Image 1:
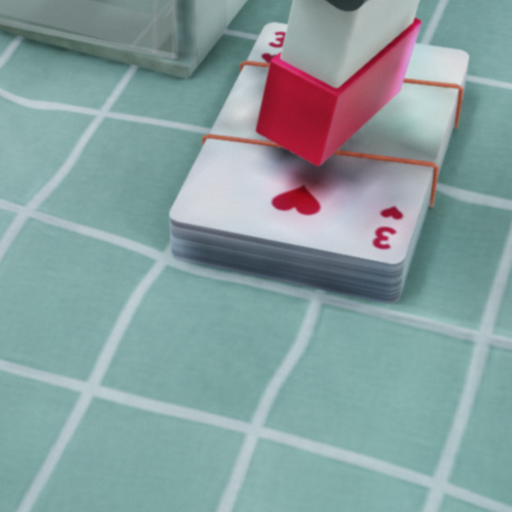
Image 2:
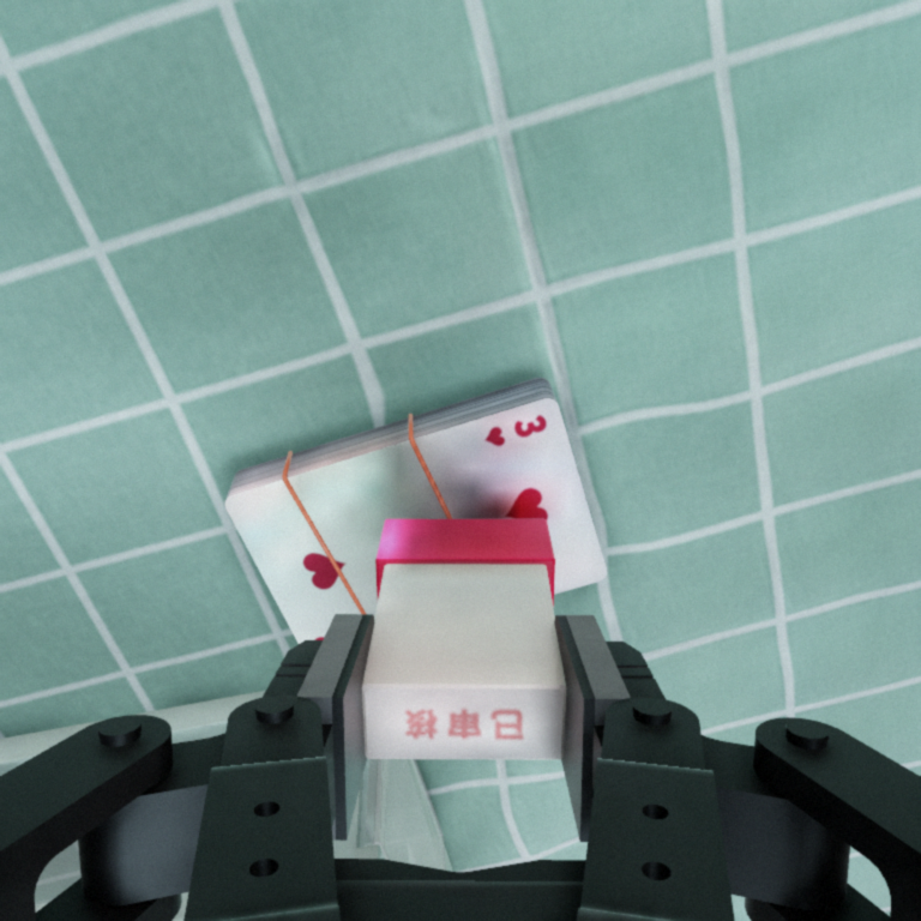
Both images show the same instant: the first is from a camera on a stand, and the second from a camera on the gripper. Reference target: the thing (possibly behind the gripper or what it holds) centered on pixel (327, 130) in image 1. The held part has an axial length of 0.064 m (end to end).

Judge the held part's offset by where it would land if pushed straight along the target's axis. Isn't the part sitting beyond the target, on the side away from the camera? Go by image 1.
No
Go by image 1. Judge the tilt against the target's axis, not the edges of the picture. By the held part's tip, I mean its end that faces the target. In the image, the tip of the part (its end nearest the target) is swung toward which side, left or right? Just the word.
left
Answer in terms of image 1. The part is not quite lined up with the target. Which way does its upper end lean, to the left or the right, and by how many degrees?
To the right, 9°
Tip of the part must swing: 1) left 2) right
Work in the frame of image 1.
2
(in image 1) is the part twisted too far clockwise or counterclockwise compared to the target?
clockwise
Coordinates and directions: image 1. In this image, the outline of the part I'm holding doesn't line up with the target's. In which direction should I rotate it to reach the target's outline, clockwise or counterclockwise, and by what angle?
Counterclockwise, 18°.
